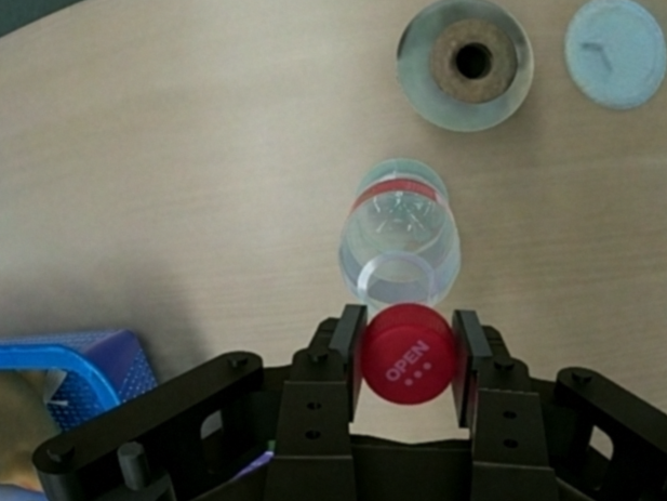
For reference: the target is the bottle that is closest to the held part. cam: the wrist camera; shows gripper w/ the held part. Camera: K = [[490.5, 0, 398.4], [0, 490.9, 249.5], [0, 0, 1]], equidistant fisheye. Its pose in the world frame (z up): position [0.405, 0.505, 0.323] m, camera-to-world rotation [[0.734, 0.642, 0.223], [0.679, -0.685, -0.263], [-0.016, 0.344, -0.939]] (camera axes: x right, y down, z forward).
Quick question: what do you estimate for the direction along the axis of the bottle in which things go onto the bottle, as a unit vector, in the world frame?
[0.00, 0.00, -1.00]
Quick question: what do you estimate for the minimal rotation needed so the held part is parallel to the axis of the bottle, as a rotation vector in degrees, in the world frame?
[2, 3, 0]
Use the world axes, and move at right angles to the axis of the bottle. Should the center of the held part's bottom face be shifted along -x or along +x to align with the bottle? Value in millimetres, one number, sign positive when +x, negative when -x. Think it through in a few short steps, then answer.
Move right ≈ -4.1 mm, along [0.74, 0.67, 0.00]
Move farther from the camera ≈ -0.5 mm, along [0.67, -0.74, 0.00]
x: -4.1 × 0.74 + -0.5 × 0.67 = -3.4 mm
Answer: -3.4
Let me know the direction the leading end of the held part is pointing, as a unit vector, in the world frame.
[0.05, -0.03, -1.00]
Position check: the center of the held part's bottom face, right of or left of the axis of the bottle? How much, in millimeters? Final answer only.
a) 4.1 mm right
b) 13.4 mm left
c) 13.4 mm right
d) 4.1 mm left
a
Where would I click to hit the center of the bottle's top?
x=397, y=289
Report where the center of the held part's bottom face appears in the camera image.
x=408, y=344
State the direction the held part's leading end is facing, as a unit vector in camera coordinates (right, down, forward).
[0.03, -0.29, 0.96]
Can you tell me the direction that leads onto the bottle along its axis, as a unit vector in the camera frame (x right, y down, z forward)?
[0.02, -0.34, 0.94]
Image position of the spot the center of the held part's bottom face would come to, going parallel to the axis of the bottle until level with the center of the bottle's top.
x=408, y=290
